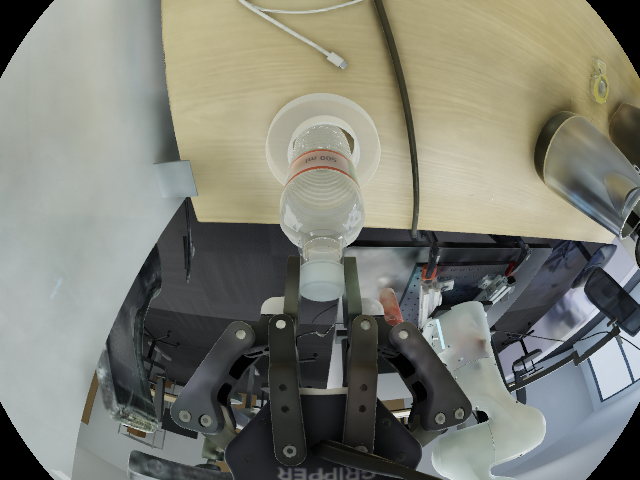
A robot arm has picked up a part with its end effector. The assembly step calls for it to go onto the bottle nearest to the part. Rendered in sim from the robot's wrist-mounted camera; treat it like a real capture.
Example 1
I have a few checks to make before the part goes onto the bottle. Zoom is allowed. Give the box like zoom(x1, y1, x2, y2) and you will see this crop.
zoom(250, 210, 350, 310)
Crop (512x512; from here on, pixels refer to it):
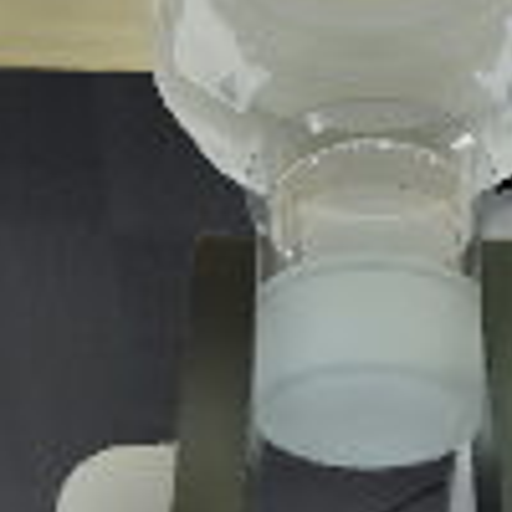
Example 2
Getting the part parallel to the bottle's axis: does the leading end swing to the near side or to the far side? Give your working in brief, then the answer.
If it were straight, the part would be seen about 50° from end-on
It's seen about 57° from end-on
Its back end leans 57 - 50 = 7° to the far side, so its leading end points to the near side
Final answer: Far side
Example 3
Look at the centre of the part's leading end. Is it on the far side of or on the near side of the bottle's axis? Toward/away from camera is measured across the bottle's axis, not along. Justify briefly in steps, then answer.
Leading end at (369, 325), bottle at (371, 264)
Gap along the axis ≈ 6.1 mm
Pushed straight on, it lands at (369, 284)
Its miss has a component of 20.0 px to the far side
Scale that way ≈ 5.74 px/mm
Offset = 20.0 / 5.74 = 3.5 mm
Final answer: Far side
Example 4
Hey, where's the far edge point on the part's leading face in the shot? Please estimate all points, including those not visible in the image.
(370, 388)
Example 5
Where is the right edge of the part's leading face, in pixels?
(496, 324)
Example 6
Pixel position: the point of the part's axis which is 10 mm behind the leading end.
(370, 401)
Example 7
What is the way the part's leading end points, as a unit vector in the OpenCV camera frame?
[0.00, -0.76, 0.65]
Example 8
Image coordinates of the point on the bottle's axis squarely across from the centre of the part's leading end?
(372, 305)
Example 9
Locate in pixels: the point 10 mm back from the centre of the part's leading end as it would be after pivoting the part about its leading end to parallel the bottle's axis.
(370, 395)
